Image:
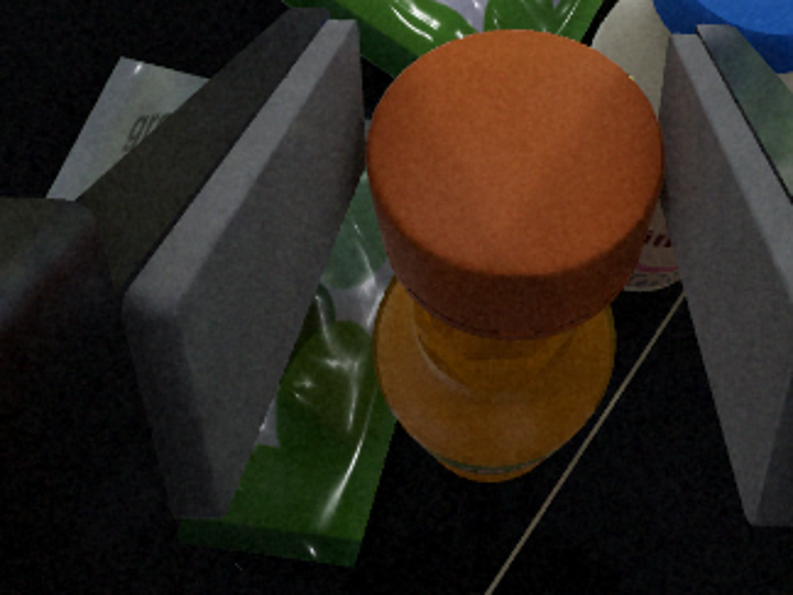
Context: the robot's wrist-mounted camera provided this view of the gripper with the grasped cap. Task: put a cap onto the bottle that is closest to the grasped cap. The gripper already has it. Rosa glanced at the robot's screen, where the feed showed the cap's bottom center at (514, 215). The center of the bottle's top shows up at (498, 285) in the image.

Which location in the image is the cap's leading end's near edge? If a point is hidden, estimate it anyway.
(505, 342)

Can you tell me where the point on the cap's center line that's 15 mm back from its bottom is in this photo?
(517, 151)

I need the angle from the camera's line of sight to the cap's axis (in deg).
28 degrees

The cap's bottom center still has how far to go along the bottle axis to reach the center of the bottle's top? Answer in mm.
Unclear when looking along the axis: about 21 to 35 mm. A look from the side would help.

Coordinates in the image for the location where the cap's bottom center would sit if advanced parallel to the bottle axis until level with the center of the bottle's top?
(508, 273)

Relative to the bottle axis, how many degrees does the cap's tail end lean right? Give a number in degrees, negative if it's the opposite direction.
-1

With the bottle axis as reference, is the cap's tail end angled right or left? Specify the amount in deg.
Left, 1 degree

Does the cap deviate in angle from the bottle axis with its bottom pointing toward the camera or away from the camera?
Toward

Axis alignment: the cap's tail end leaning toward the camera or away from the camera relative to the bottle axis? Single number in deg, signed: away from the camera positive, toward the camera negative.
8

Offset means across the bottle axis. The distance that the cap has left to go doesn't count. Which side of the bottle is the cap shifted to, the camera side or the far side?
The far side, 2.0 mm.

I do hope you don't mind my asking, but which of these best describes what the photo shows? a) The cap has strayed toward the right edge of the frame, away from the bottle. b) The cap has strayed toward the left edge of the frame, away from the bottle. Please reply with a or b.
a

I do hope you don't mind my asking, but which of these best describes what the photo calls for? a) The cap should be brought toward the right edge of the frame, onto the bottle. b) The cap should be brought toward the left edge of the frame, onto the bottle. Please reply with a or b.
b
